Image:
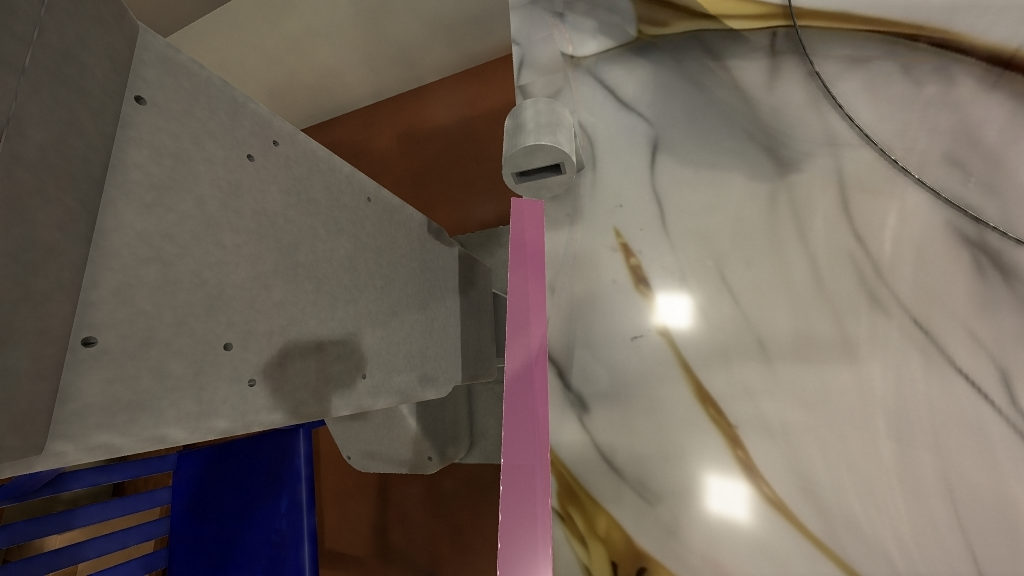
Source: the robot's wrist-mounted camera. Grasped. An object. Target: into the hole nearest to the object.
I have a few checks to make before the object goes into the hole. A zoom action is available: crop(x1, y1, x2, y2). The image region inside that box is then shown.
crop(450, 130, 630, 310)
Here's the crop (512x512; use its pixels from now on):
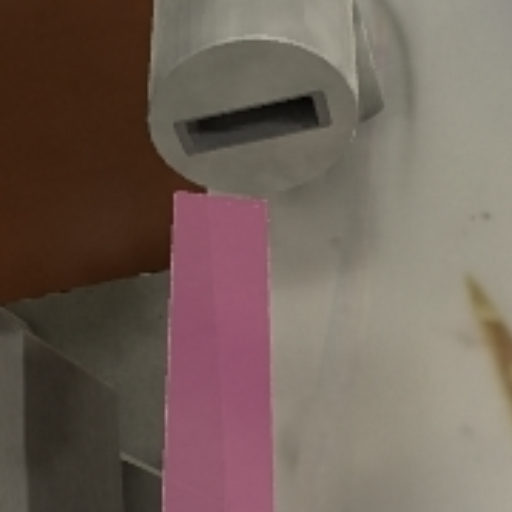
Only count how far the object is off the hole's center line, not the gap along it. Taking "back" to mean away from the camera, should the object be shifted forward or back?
forward
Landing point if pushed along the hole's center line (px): (221, 178)
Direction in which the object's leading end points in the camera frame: [0.03, -0.86, 0.50]
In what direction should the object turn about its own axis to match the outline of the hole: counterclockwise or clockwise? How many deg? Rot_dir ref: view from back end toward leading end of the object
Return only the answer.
Counterclockwise, 25.9°
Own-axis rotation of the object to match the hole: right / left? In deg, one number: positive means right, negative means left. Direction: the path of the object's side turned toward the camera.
-25.9
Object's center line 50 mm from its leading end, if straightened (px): (217, 411)
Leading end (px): (220, 197)
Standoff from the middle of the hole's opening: 5 mm
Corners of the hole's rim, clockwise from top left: (184, 122), (312, 94), (320, 125), (196, 151)
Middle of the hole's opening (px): (252, 124)
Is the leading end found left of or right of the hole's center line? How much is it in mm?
Left, 6 mm
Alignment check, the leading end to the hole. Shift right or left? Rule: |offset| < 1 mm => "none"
Right
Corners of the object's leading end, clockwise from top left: (175, 188), (267, 199), (265, 207), (174, 196)
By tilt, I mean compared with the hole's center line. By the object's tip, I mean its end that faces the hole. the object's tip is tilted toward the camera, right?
no
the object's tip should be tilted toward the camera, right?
yes
